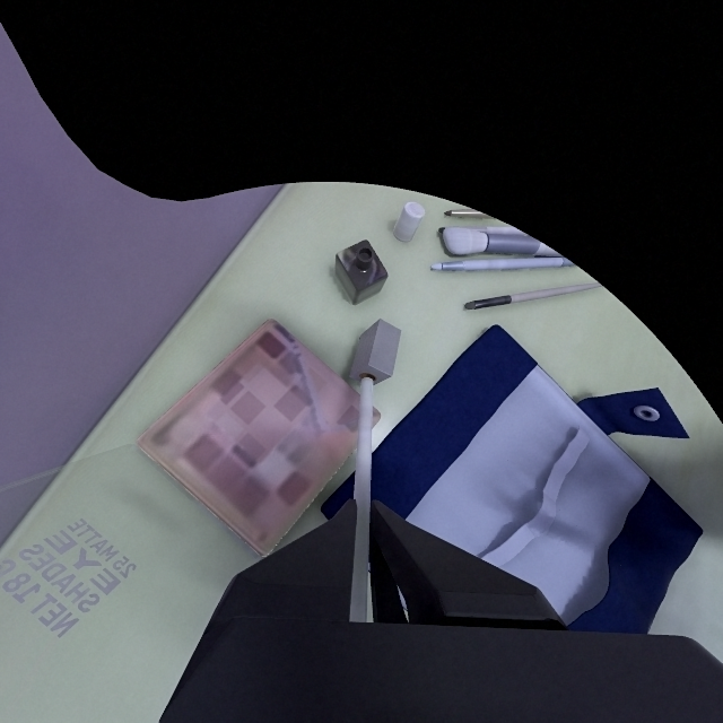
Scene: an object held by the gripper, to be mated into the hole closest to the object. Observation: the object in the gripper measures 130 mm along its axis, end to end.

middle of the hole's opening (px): (368, 377)
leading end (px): (367, 379)
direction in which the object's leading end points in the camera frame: [0.05, -0.75, 0.66]
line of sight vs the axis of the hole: 64.7°
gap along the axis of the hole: 3.4 mm
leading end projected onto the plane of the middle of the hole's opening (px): (368, 374)

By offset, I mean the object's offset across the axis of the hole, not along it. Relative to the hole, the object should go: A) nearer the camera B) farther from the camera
B

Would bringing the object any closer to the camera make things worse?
Yes

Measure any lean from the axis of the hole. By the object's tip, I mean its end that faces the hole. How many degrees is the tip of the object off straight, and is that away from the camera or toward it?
13.1°, away from the camera

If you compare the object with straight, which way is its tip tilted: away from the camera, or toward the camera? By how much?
Away from the camera, 13.1 degrees

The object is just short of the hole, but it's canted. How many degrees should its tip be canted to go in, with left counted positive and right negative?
-8.9°

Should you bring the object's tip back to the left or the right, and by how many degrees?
The right, 8.9°
